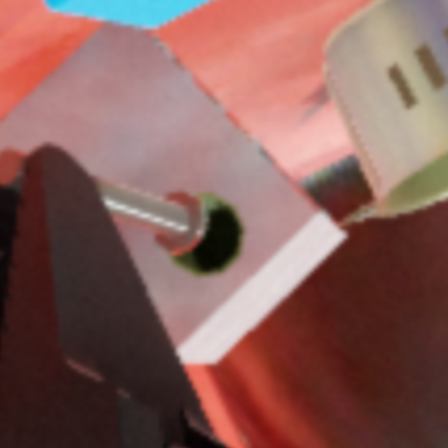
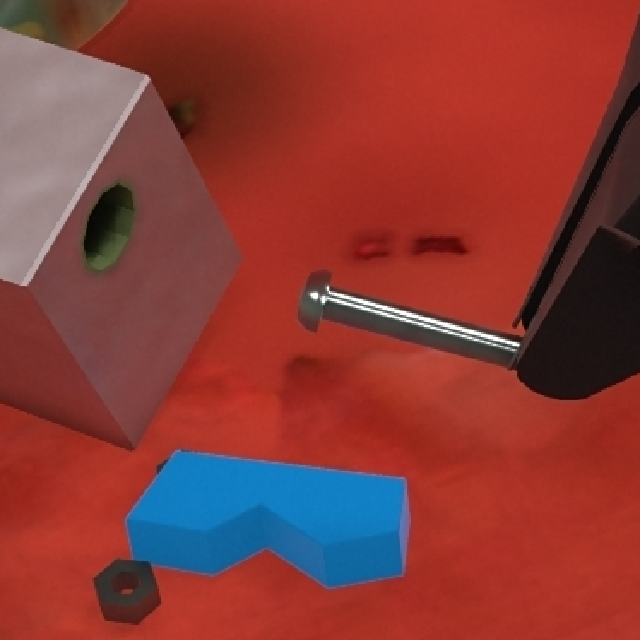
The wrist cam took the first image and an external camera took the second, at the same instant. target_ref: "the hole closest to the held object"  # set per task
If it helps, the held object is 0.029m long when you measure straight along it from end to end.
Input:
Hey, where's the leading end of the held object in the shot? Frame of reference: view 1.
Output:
(189, 225)

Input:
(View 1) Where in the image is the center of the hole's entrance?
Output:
(203, 234)

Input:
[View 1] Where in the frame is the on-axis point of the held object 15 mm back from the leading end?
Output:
(100, 196)

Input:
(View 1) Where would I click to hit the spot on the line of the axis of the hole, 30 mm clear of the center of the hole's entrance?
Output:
(149, 210)

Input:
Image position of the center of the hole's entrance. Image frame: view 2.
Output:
(109, 227)

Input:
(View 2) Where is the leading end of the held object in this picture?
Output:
(300, 296)

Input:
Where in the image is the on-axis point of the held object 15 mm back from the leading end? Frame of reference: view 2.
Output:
(451, 336)

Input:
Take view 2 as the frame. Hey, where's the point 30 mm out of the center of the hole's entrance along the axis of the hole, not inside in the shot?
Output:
(372, 317)

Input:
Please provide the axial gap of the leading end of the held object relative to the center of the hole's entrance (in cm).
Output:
2.35

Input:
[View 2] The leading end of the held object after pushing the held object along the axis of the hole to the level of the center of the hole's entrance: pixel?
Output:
(94, 225)

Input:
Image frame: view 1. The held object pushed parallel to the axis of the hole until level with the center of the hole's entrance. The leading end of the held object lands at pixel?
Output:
(227, 242)

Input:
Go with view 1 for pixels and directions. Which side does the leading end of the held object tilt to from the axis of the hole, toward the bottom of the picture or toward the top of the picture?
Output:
down

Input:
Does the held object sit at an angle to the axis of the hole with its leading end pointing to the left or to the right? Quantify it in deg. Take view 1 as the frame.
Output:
24° right

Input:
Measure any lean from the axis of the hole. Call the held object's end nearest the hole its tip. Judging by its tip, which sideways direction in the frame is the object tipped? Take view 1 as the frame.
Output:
Right

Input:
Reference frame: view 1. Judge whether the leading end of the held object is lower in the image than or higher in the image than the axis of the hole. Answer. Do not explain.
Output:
lower

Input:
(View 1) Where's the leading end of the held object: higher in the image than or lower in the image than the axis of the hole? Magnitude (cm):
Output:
0.10 cm lower

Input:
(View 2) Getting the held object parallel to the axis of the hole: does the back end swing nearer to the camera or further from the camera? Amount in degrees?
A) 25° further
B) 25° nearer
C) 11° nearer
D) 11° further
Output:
B

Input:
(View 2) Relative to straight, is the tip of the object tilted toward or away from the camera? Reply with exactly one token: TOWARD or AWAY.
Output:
TOWARD

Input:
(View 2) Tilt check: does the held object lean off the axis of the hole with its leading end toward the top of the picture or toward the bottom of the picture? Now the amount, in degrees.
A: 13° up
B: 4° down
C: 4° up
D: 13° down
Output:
B

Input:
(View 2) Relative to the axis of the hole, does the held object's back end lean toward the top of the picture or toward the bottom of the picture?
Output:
up
